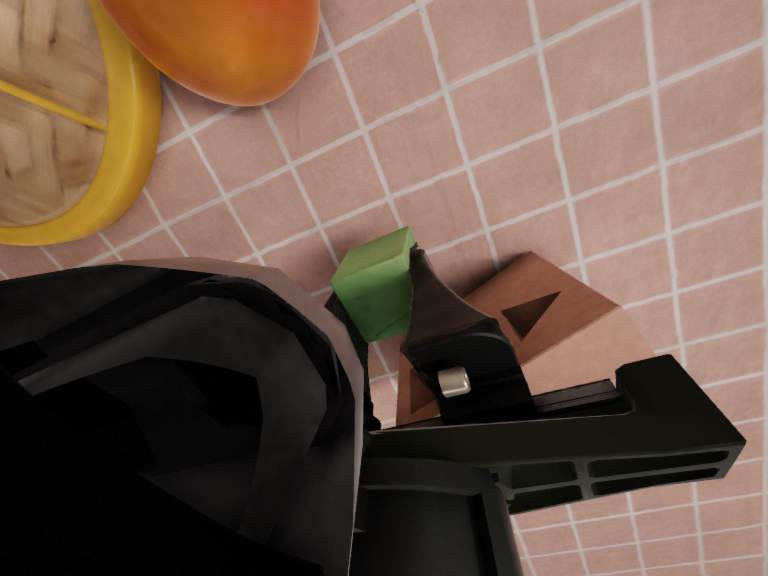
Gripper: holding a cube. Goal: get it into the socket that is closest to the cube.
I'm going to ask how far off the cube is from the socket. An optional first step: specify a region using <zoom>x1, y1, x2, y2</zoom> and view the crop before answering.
<zoom>240, 170, 540, 470</zoom>
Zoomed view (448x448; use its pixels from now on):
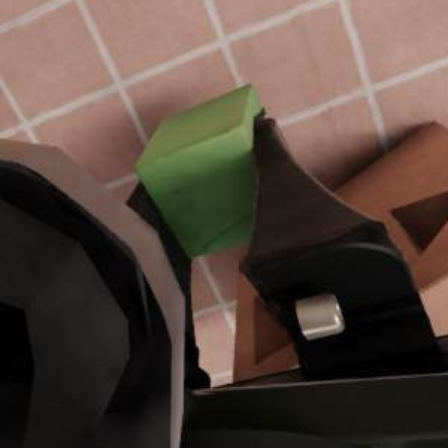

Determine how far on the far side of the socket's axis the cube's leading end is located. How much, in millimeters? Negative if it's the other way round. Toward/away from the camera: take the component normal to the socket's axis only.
0.6

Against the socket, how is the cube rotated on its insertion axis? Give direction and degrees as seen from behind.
Clockwise 11°

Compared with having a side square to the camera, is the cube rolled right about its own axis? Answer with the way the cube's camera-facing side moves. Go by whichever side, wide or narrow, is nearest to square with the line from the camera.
no

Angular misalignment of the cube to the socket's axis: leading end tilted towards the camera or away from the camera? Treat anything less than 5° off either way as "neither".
away

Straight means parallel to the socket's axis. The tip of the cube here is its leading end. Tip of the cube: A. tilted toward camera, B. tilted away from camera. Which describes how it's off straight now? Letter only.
B

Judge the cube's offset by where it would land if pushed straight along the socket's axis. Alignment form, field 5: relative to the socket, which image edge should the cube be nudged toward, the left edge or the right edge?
Left edge

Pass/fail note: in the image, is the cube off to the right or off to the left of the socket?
Off to the right
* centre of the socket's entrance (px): [293, 302]
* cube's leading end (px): [243, 212]
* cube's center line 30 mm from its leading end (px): [201, 136]
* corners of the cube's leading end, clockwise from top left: [206, 198], [293, 170], [291, 232], [187, 260]
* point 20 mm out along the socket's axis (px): [256, 262]
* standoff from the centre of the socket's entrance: 35.6 mm
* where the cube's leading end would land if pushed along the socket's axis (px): [310, 285]
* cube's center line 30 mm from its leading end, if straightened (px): [181, 145]
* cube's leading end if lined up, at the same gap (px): [225, 230]
